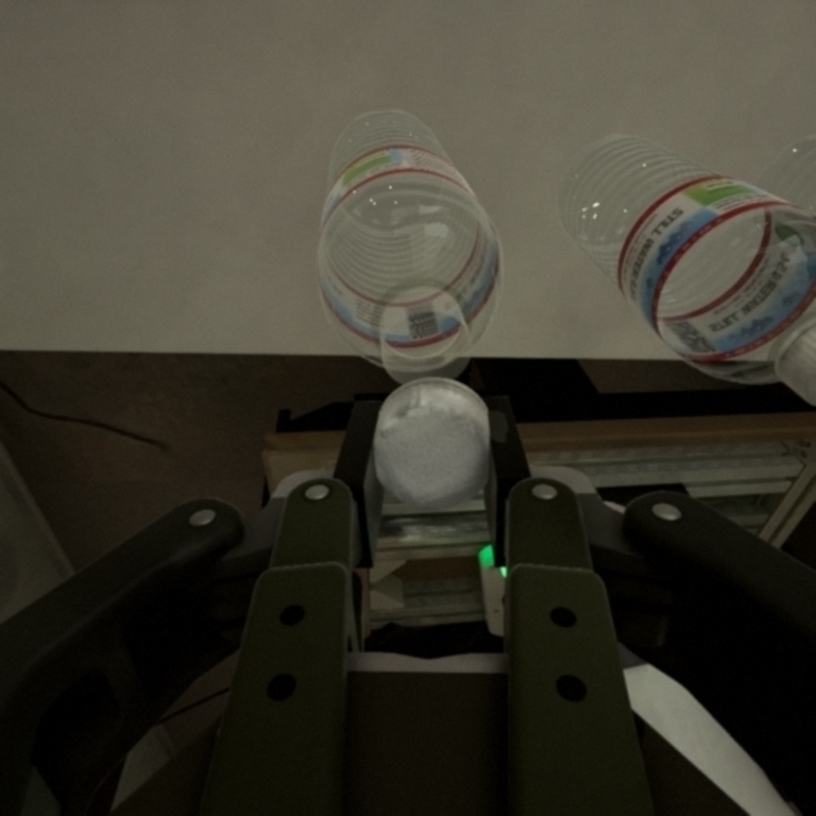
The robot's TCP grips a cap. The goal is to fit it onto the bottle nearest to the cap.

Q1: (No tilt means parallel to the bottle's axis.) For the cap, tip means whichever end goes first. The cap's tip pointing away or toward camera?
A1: away

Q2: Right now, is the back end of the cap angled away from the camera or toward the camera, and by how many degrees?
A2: Toward the camera, 13.5 degrees

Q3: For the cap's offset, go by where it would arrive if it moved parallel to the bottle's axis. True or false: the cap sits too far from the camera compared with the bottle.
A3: True

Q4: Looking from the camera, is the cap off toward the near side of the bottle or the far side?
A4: Far side

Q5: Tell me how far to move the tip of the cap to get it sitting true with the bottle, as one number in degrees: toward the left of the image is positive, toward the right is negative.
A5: 6.5°

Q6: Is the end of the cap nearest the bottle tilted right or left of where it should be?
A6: right

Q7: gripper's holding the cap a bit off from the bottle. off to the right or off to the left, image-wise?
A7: to the left

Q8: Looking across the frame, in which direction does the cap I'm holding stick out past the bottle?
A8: To the left.
